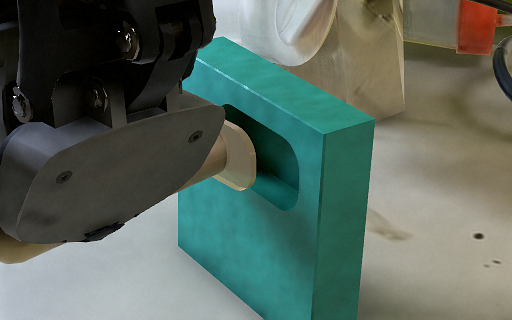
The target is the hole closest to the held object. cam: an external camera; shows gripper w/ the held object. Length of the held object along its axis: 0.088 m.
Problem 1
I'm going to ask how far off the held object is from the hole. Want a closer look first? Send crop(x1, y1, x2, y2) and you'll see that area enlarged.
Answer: crop(80, 30, 350, 300)
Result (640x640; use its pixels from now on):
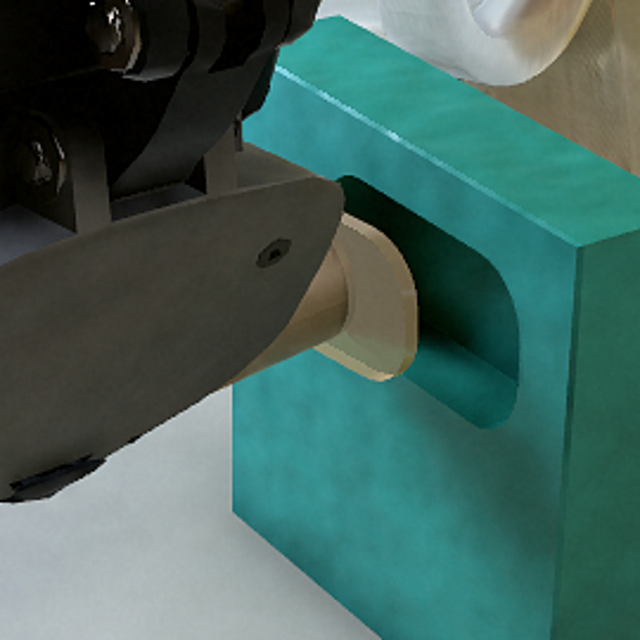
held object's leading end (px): [313, 267]
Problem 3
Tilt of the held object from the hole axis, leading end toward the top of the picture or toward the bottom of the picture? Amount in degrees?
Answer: 6° up
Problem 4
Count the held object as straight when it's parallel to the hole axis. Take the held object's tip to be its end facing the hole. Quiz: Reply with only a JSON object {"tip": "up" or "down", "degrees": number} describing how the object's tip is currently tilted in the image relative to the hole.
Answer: {"tip": "up", "degrees": 6}
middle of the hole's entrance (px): [415, 300]
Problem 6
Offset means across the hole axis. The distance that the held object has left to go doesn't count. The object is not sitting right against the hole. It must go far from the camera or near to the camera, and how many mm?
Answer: Near to the camera, by 12.5 mm.
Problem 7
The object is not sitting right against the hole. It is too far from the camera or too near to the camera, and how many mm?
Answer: Too far from the camera, by 12.5 mm.
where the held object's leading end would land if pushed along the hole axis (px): [349, 257]
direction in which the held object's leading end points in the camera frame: [0.73, -0.34, 0.59]
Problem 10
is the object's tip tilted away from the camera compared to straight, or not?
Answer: yes
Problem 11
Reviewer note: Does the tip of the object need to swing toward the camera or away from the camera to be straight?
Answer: The tip needs to swing 4° toward the camera.
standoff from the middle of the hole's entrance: 5.5 mm
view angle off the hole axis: 58°
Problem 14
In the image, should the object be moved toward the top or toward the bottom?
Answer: Bottom
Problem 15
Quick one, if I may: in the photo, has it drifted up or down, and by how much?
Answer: Up, 7.5 mm
